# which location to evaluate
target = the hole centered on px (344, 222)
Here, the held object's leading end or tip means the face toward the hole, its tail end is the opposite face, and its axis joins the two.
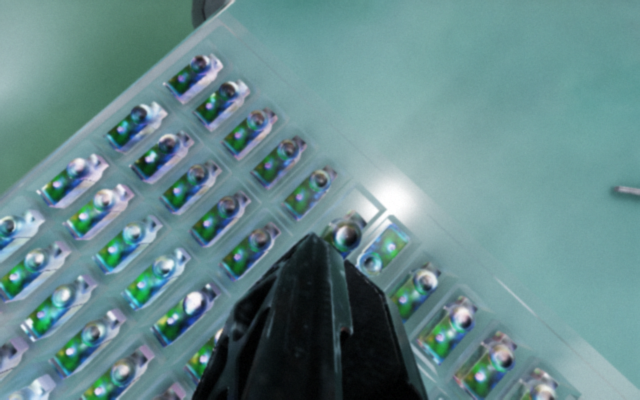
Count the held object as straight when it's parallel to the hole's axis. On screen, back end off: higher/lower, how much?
Lower, 14°
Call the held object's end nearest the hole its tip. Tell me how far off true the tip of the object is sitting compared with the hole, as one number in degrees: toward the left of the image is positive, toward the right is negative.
16°
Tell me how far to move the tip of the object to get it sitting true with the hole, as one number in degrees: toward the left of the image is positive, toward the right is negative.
-16°
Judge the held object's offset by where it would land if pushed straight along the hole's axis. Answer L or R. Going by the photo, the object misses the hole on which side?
L
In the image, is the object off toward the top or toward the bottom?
Bottom
